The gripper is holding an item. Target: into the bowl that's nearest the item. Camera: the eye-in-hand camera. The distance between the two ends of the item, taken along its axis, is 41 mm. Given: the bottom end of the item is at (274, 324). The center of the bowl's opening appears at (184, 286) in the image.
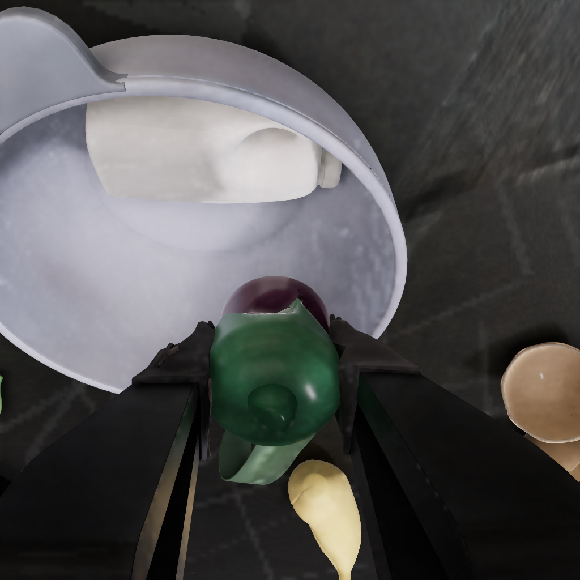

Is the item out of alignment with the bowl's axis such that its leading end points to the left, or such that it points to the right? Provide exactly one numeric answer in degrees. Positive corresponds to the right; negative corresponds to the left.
+3

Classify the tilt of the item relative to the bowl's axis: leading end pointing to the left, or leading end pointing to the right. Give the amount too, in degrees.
right, 3 degrees

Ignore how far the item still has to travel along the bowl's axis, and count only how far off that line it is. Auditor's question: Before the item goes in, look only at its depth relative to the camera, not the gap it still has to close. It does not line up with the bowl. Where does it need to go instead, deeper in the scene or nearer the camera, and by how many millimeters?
Deeper in the scene, 6.3 mm

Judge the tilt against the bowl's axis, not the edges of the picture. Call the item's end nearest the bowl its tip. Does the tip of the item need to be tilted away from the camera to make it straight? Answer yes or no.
no

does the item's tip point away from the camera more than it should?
yes

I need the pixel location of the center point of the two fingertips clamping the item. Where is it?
(270, 327)

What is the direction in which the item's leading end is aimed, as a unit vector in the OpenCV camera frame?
[-0.02, -0.41, 0.91]

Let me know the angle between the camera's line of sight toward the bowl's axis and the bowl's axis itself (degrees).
48 degrees

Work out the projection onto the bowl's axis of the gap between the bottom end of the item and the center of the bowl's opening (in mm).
16.8 mm

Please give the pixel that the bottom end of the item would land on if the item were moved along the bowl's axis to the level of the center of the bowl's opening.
(274, 276)

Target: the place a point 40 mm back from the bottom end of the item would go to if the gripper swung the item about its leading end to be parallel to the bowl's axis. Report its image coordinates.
(275, 473)
